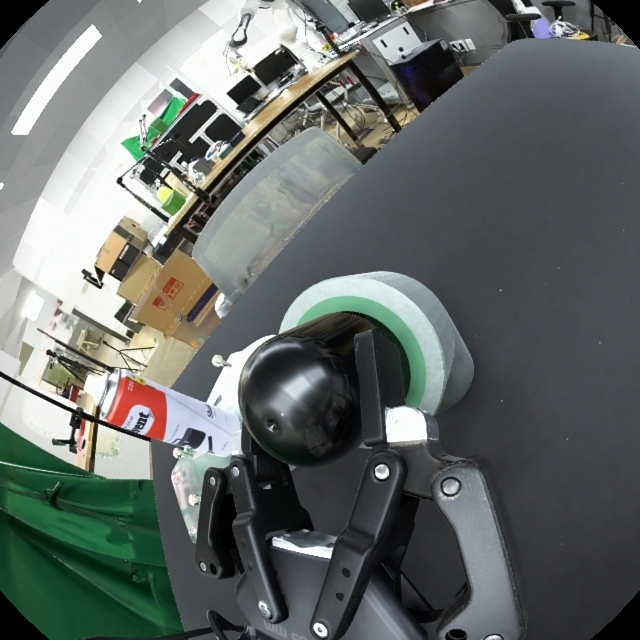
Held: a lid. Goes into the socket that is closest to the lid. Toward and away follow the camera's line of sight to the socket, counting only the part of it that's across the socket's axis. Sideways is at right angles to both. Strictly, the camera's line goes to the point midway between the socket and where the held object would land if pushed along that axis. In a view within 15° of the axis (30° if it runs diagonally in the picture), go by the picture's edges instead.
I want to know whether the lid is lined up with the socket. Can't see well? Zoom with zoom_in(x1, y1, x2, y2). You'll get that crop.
zoom_in(240, 280, 470, 510)
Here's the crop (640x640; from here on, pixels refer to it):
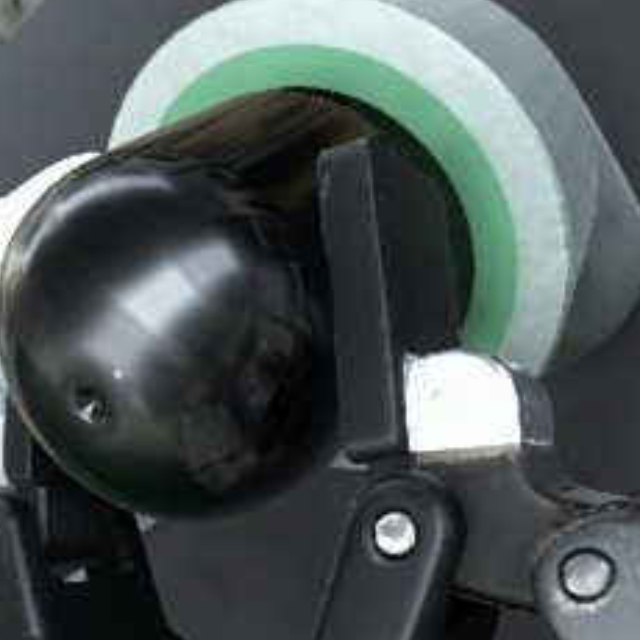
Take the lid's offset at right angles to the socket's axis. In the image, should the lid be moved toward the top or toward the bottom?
Bottom
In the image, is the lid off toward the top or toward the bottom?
Top
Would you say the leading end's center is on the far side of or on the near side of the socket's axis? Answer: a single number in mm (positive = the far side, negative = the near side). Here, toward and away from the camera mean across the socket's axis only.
0.7
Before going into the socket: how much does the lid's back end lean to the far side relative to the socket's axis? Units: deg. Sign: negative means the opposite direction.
-1
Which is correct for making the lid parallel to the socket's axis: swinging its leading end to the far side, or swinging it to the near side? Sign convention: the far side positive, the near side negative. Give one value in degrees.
-1
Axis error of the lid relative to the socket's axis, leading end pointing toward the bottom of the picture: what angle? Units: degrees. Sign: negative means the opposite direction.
-1
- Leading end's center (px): [286, 248]
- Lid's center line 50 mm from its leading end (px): [105, 392]
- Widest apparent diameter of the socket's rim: 335 px
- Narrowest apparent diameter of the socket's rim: 285 px
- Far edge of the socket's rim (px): [207, 333]
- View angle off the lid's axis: 33 degrees
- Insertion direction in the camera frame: [0.50, -0.20, 0.84]
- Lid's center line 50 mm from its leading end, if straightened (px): [98, 388]
